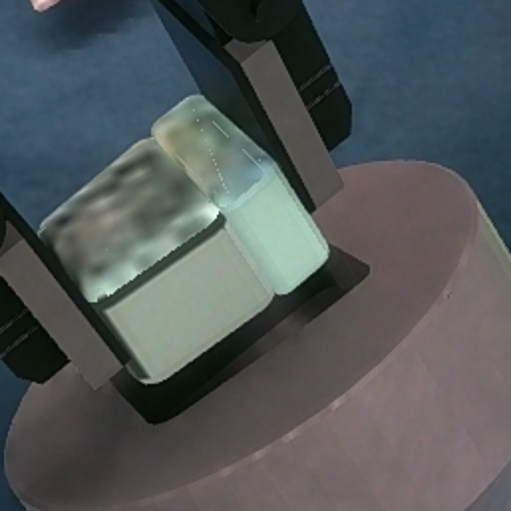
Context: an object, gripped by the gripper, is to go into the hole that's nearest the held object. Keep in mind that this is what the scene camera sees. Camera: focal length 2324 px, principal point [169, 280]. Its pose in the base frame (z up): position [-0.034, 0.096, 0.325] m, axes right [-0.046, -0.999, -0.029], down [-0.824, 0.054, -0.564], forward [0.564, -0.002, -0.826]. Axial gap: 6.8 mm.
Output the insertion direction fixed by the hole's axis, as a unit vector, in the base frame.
[-0.45, -0.47, -0.76]

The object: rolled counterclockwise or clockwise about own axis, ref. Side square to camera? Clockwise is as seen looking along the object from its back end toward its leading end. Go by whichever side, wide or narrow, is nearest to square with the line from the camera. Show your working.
Across its leading end, its midline runs from [120, 357] to [297, 218]
Square to the camera, that would run from [117, 352] to [301, 222]
So it's rolled about 5° counterclockwise
Final answer: counterclockwise

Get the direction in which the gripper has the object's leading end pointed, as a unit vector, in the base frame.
[-0.17, -0.42, -0.89]

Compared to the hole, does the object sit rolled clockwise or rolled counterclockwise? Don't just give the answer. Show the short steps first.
Across its leading end, its midline runs from [120, 357] to [297, 218]
Matched to the hole, that would run from [123, 360] to [294, 215]
So it's rolled about 3° clockwise
Final answer: clockwise

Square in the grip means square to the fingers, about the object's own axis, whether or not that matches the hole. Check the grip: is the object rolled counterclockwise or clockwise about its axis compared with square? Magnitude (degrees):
clockwise, 1°

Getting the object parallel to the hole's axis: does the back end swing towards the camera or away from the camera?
away

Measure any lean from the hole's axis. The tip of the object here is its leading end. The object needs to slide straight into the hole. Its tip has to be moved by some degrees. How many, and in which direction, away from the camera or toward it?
18 degrees, toward the camera.

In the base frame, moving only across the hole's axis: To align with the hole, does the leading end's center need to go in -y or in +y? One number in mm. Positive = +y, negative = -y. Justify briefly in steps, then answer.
Move right ≈ -0.2 mm, along [0.41, -0.86, 0.30]
Move away from the camera ≈ 0.0 mm, along [0.80, 0.18, -0.58]
y: -0.2 × -0.86 + 0.0 × 0.18 = 0.2 mm
Final answer: 0.2

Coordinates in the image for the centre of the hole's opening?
[232, 324]

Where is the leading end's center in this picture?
[209, 287]

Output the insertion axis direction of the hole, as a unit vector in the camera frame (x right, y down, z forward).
[0.51, 0.77, 0.38]

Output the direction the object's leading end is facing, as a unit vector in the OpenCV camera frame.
[0.45, 0.62, 0.64]

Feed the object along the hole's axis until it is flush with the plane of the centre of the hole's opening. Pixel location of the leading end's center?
[233, 323]
